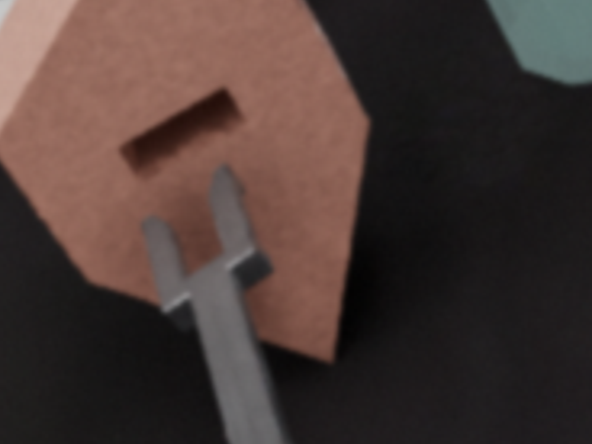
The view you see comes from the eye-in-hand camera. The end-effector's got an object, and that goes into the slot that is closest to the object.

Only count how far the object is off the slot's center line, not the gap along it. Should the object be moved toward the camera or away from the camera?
toward the camera
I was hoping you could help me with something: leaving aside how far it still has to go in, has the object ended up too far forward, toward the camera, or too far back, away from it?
back
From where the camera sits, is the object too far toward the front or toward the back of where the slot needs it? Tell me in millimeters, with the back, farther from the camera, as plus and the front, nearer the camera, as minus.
+8.2 mm
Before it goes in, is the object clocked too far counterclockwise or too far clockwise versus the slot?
counterclockwise
